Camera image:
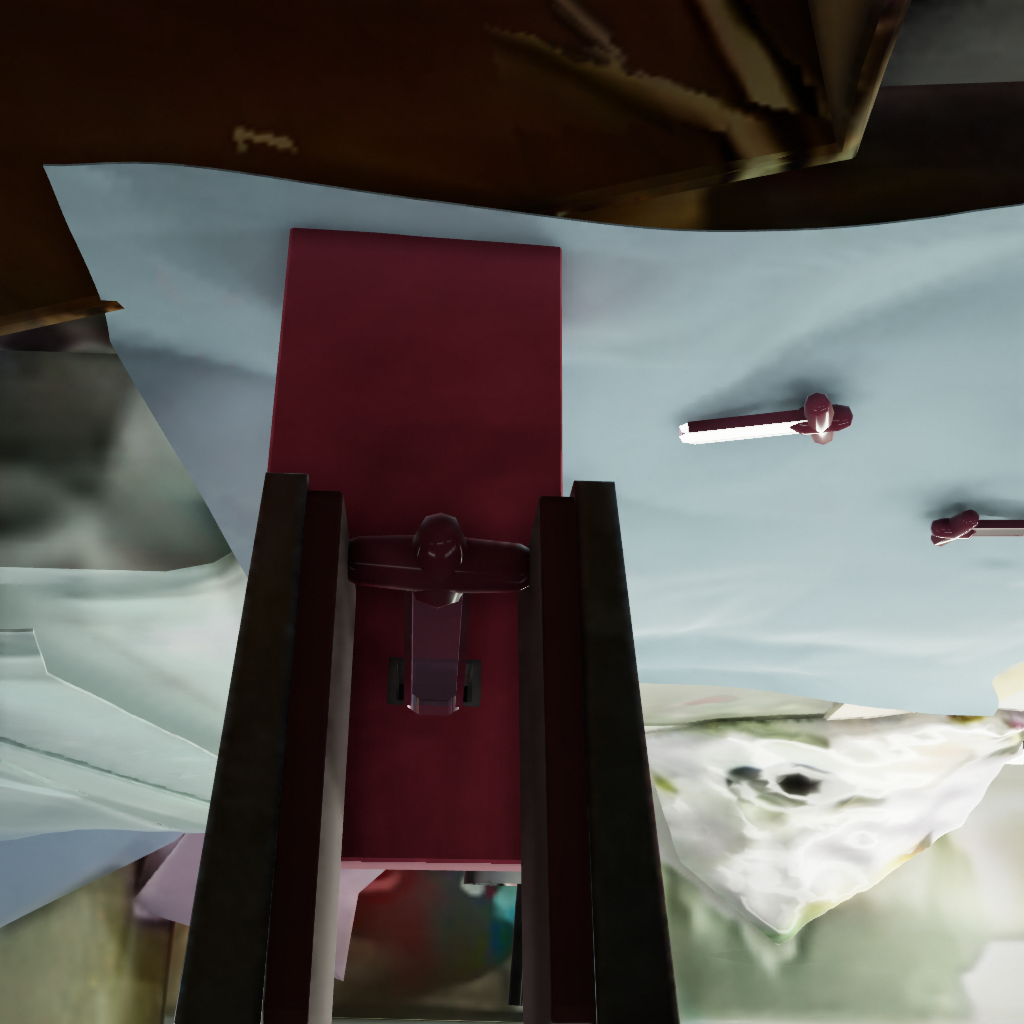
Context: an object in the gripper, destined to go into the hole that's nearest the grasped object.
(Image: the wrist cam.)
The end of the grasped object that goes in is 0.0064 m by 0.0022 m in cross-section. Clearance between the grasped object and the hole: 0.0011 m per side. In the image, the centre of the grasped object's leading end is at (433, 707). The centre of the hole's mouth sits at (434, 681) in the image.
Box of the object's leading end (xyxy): [407, 698, 458, 716]
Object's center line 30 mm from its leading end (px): (440, 533)
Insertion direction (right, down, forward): [-0.08, 0.34, 0.94]
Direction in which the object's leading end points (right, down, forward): [-0.07, 0.66, 0.75]
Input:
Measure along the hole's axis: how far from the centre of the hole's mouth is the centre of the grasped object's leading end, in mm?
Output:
Can't tell exactly when looking along the axis: probably 0 to 4 mm. A look from the side would help.
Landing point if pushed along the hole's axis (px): (433, 709)
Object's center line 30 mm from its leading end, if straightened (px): (438, 647)
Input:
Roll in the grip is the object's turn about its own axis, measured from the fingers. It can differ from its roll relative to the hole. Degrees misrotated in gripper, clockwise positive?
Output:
+2°
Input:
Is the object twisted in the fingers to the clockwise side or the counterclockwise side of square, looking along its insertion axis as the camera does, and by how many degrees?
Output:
the clockwise side, 2 degrees
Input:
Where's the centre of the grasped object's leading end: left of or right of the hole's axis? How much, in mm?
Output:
Left, 0.1 mm
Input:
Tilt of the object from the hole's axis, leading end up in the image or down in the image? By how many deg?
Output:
Down, 21°
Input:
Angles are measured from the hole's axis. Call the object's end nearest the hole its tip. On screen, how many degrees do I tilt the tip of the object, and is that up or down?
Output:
21°, up
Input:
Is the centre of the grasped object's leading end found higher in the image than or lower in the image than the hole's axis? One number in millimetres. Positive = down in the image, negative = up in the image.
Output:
3.2
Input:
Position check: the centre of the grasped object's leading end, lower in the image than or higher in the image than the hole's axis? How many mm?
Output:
Lower, 3.2 mm
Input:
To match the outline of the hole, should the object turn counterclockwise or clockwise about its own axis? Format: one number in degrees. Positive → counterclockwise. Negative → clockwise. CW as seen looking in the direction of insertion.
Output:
1
